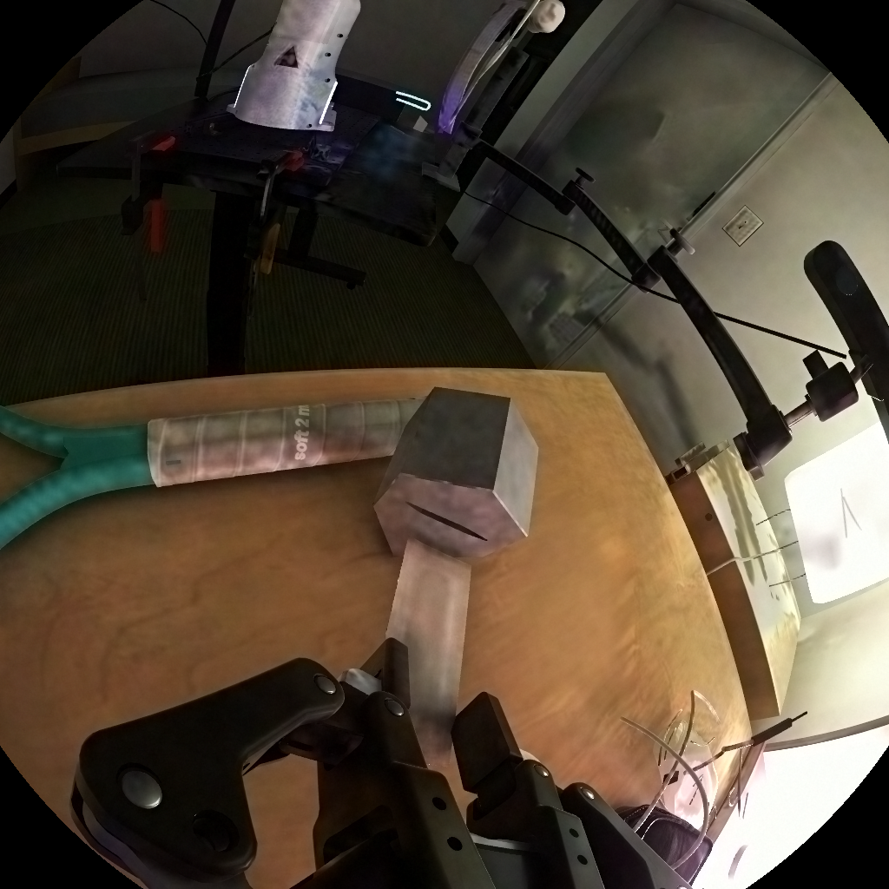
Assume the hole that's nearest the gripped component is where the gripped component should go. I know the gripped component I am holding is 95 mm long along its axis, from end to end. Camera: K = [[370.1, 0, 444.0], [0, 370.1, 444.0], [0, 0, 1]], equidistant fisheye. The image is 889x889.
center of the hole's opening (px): x=447, y=522
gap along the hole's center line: 2.5 mm
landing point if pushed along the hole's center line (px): x=442, y=546
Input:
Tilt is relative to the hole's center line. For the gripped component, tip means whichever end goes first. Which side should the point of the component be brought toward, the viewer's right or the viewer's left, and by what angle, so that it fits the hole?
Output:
The viewer's right, 5°
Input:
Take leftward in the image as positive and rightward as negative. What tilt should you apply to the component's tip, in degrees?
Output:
-5°
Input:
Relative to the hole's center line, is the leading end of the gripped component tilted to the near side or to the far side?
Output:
far side
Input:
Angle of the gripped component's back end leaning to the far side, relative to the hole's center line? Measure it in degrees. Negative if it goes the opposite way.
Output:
-12
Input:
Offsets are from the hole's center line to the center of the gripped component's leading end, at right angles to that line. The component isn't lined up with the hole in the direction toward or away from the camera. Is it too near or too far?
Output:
Too far
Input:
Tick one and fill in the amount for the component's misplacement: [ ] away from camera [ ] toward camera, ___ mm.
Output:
Away from camera, 26.2 mm
